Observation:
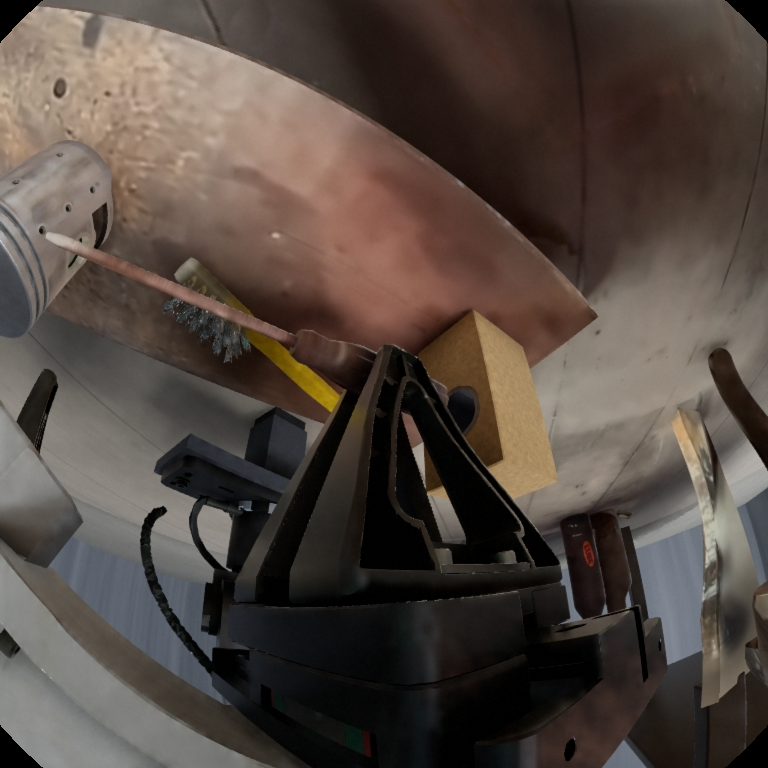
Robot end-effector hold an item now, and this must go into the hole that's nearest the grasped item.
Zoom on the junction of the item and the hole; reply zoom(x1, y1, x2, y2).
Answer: zoom(280, 260, 550, 530)
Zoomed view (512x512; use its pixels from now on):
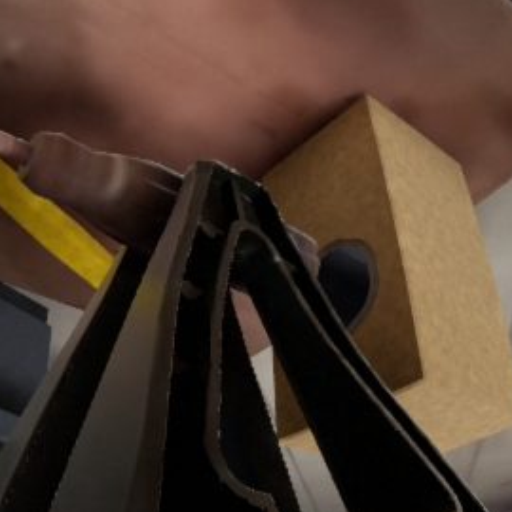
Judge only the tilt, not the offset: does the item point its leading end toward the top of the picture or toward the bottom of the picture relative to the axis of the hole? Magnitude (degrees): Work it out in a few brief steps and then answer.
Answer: Leading end at (300, 274)
50 mm back along its center line: (58, 169)
If it were straight, that would be at (59, 160)
The difference has a component of 8.1 px toward the bottom of the picture
At about 6.67 px/mm, that's 8.1 / 6.67 = 1.2 mm
Its back end leans asin(1.2 / 50) = 1° that way, so its leading end points toward the top of the picture
Answer: Up, 1 deg
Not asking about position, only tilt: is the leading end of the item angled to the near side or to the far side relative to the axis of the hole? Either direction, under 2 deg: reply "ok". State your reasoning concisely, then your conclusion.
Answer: If it were straight, the item would be seen about 52° from end-on
It's seen about 51° from end-on
Its back end leans 52 - 51 = 1° to the near side, so its leading end points to the far side
Answer: ok
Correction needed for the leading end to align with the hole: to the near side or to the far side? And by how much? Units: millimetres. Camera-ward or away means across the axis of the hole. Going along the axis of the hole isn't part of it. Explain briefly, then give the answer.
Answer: Leading end at (300, 274), hole at (333, 291)
Gap along the axis ≈ 14.8 mm
Pushed straight in, it lands at (353, 299)
Its miss has a component of 20.5 px to the near side
Scale that way ≈ 3.29 px/mm
Offset = 20.5 / 3.29 = 6.2 mm
Answer: Far side, 6.2 mm
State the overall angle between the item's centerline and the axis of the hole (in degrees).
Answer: 2 deg
